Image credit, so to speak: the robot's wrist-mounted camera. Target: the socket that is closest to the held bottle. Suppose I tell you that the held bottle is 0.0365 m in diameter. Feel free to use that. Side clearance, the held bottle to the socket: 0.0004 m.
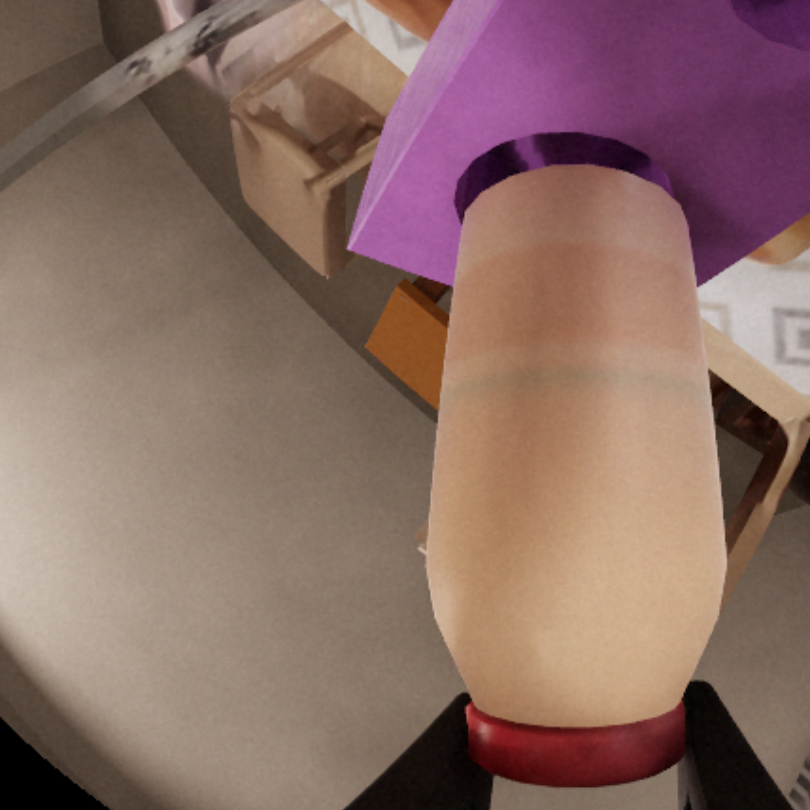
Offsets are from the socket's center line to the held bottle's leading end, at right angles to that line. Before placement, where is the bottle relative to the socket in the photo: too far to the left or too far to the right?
It's too far to the right.
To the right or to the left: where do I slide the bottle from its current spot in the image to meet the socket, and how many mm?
To the left, 2 mm
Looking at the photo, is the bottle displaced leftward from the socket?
No
